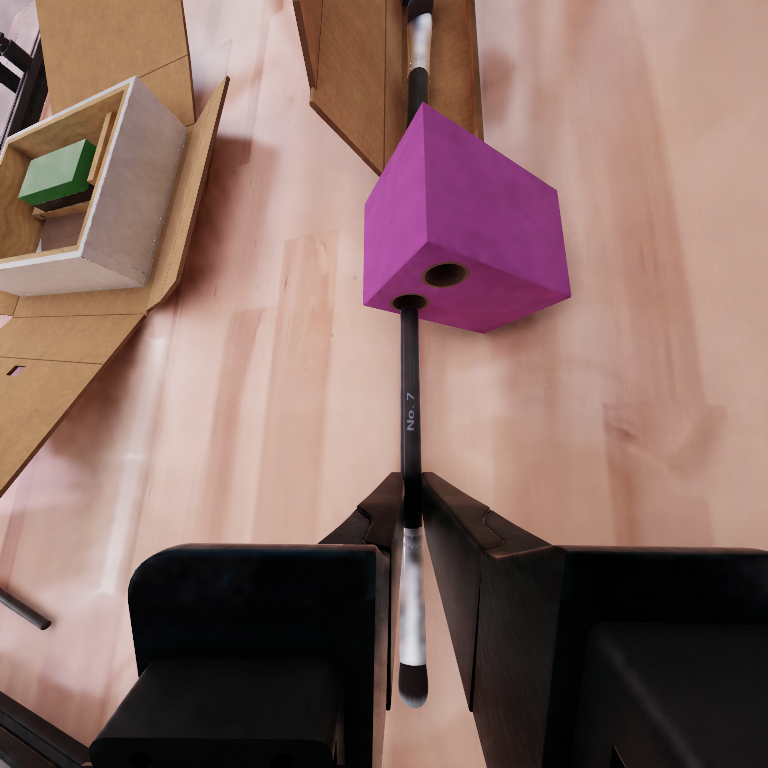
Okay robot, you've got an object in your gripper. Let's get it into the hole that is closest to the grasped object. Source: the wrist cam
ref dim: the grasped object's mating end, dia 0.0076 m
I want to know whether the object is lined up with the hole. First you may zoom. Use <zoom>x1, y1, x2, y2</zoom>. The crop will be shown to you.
<zoom>350, 280, 470, 400</zoom>
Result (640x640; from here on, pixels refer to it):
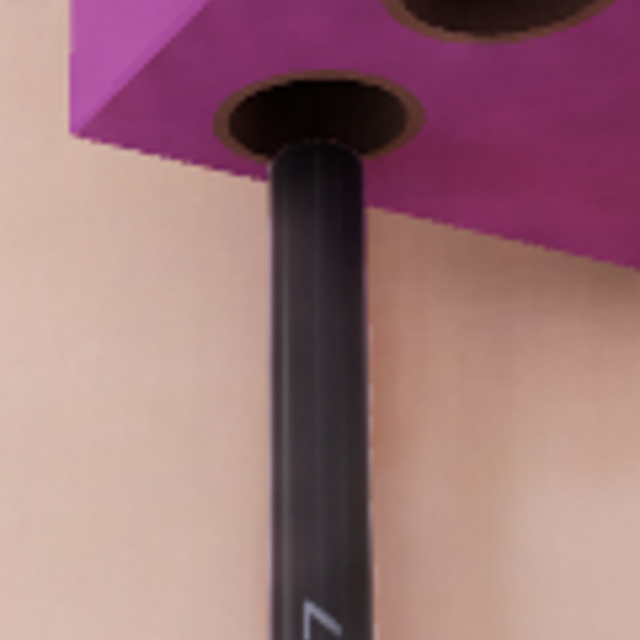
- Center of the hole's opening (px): (317, 123)
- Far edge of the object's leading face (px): (316, 164)
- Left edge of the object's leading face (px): (269, 147)
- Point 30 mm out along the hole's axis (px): (324, 528)
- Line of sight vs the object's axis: 66.0°
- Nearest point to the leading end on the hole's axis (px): (317, 126)
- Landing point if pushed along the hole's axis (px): (315, 143)
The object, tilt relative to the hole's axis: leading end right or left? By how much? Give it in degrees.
Right, 0.3°
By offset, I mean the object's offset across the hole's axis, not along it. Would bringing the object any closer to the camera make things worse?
No
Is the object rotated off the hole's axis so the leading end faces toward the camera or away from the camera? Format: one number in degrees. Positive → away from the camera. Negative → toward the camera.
-2.0
